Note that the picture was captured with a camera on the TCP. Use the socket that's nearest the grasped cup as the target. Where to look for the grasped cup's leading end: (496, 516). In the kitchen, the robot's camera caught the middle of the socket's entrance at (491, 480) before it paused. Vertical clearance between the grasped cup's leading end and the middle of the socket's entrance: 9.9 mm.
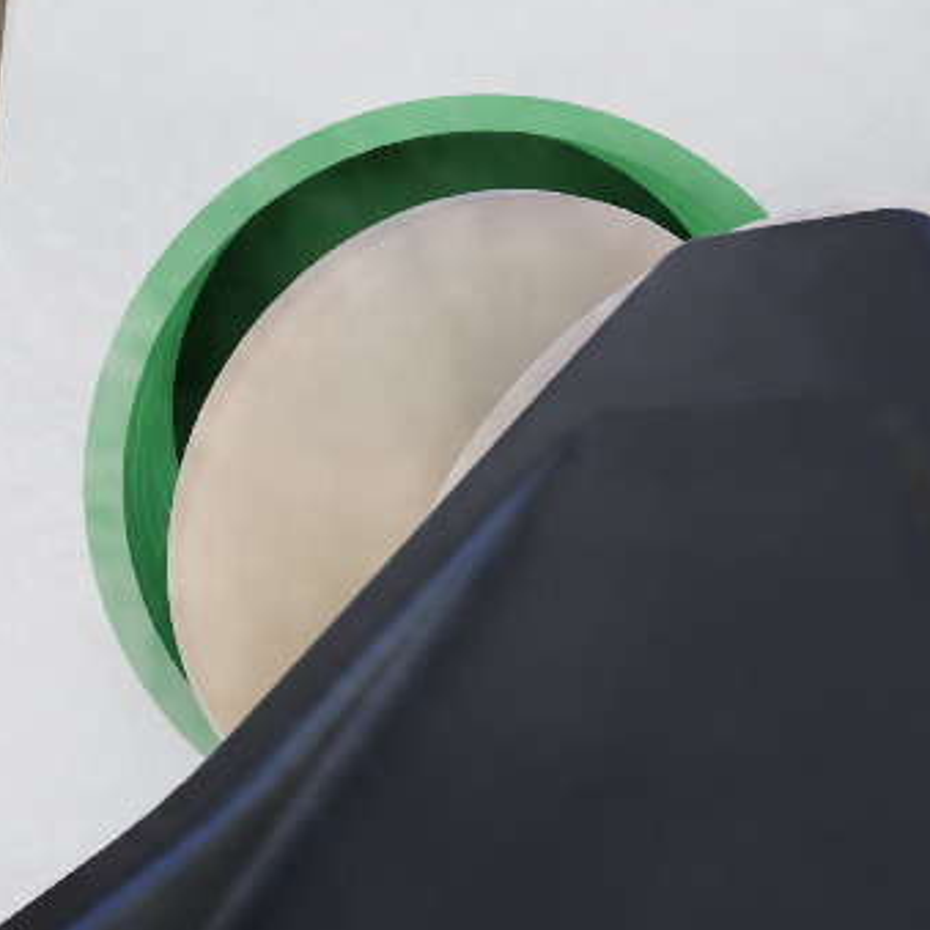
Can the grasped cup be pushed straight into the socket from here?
Not yet. Swing the grasped cup's back end 23° left and 3° up in the image, pivoting on its leading end. Then slide it straight in.
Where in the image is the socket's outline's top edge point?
(487, 126)
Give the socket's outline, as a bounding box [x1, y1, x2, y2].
[123, 131, 832, 821]
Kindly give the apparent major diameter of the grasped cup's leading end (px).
676 px
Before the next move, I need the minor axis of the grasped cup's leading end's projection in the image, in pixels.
572 px
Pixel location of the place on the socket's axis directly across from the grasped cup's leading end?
(501, 512)
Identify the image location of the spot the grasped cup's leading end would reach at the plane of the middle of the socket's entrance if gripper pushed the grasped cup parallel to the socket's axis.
(486, 484)
